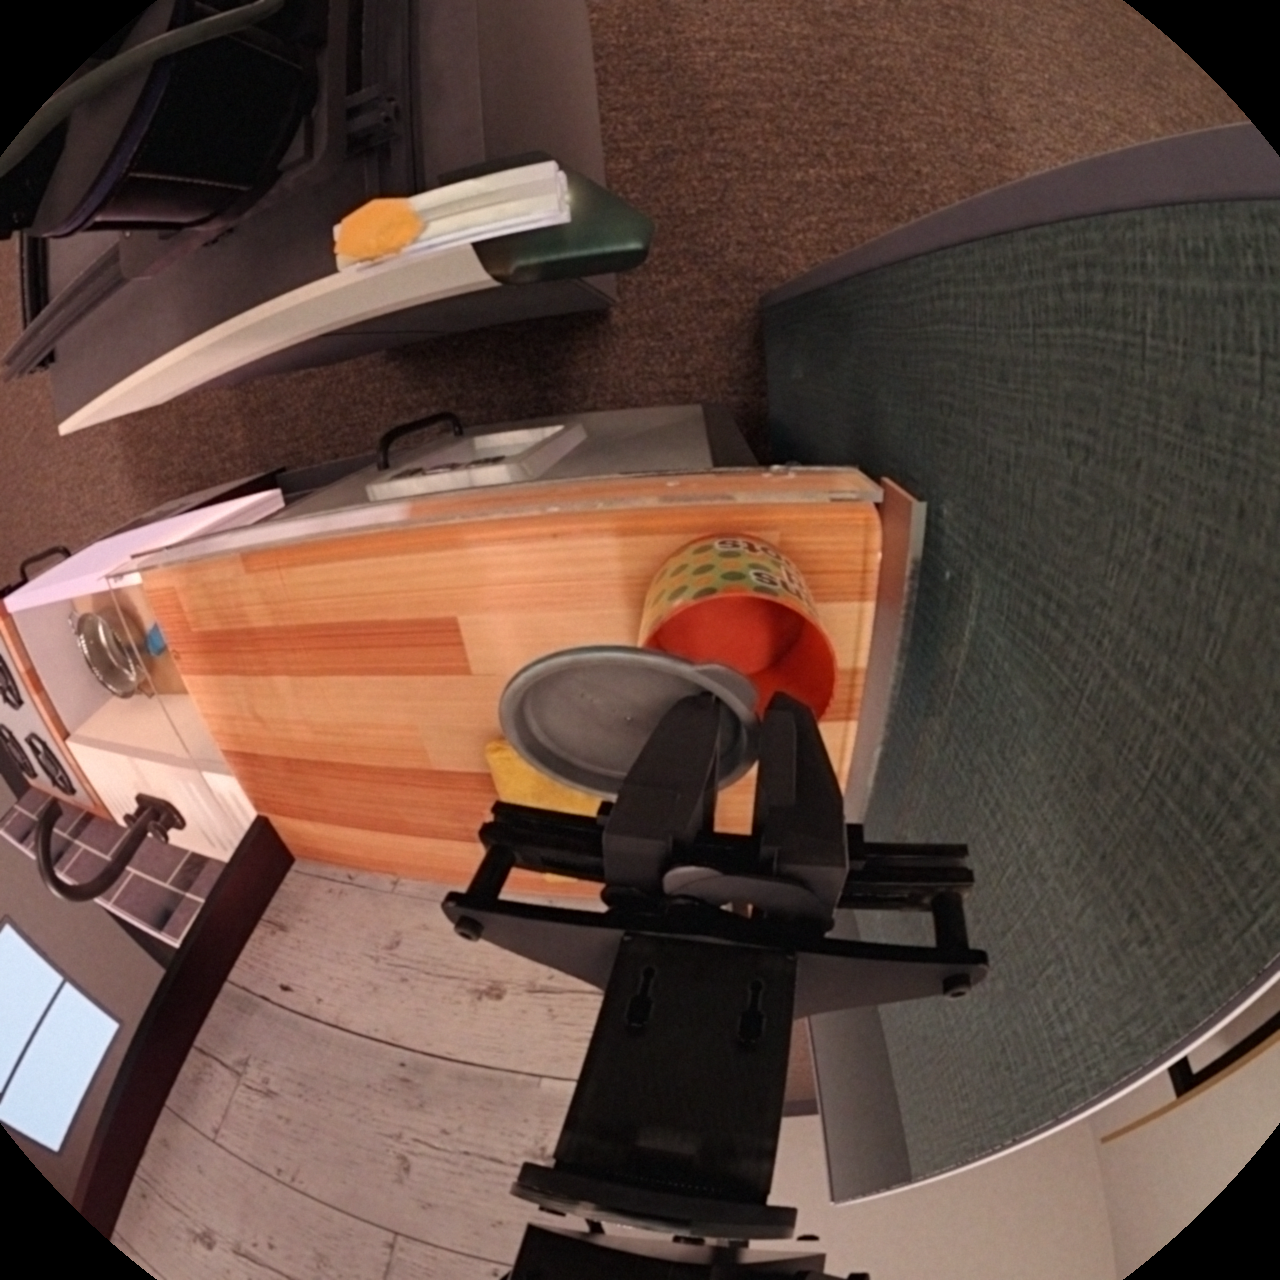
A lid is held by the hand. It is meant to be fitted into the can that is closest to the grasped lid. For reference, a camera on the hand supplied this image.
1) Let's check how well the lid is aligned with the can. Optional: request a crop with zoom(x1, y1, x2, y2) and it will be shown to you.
zoom(270, 390, 980, 1100)
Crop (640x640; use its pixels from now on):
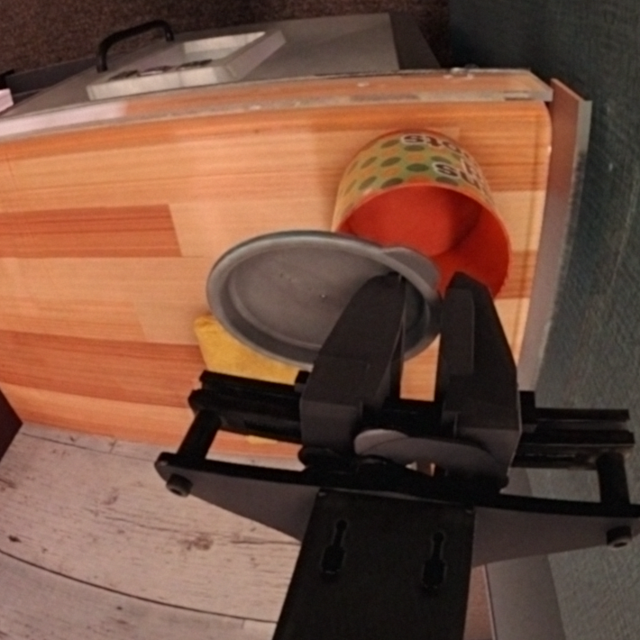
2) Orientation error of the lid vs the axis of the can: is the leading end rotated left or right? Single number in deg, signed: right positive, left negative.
2
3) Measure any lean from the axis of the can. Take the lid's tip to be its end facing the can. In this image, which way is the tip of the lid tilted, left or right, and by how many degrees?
Right, 2 degrees
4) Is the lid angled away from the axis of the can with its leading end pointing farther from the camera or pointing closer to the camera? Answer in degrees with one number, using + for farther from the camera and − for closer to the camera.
-16
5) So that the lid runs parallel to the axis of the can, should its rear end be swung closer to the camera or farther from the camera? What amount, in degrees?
closer, 16°
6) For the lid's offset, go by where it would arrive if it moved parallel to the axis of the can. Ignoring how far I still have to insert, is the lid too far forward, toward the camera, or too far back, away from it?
It's too far forward.
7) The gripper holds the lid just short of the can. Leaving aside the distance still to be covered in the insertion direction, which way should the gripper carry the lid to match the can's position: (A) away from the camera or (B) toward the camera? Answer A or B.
A
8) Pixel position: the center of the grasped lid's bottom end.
[325, 298]
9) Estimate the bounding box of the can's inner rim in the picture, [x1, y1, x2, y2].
[329, 185, 509, 335]
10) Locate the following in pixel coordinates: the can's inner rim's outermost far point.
[414, 335]
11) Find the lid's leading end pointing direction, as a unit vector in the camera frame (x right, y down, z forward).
[0.11, -0.71, 0.69]
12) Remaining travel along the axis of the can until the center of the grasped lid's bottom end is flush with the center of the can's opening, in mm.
29.0 mm
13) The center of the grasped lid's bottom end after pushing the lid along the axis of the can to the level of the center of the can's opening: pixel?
[334, 244]
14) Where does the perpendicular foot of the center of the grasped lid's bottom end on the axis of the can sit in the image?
[425, 324]
